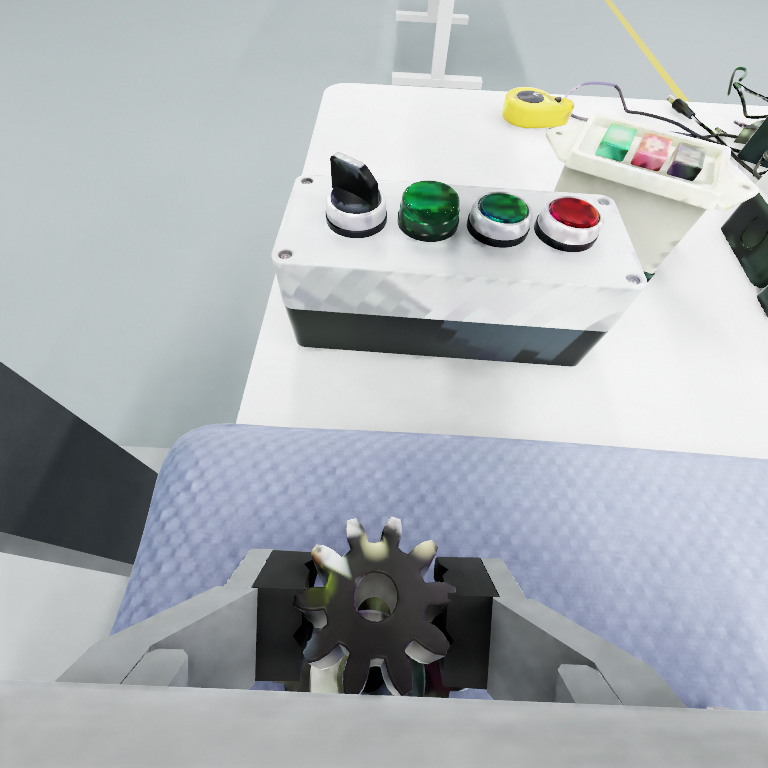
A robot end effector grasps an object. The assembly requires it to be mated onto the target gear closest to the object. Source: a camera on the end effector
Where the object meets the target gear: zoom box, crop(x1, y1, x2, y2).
crop(190, 388, 570, 768)
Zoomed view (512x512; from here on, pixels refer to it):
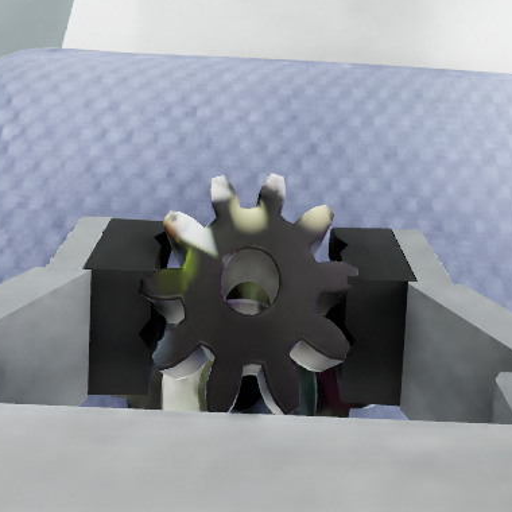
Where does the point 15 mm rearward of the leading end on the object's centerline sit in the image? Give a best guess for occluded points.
x=248, y=292
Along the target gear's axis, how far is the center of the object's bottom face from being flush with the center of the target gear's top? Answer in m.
Unclear when looking along the axis: roughly 0.0000 to 0.0100 m. A side view would help.
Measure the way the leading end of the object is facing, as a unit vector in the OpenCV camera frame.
[-0.03, 0.62, 0.78]
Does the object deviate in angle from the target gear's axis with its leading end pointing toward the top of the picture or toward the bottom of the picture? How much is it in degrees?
7 degrees down
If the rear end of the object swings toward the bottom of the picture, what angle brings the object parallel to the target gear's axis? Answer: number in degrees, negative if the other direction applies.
7
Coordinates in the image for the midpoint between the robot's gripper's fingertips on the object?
x=250, y=259
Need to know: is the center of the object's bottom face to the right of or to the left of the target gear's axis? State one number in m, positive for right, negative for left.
0.0012
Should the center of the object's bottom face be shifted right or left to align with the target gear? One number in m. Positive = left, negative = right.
0.0012
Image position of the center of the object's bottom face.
x=247, y=307
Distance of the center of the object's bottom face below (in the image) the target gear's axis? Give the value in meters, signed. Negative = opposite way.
-0.0122
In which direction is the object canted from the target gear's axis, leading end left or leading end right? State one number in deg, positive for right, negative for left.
0
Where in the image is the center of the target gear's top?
x=239, y=390
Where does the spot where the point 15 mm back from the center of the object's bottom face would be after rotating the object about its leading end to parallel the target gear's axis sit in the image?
x=248, y=306
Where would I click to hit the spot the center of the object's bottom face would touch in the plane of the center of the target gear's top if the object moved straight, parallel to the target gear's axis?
x=247, y=308
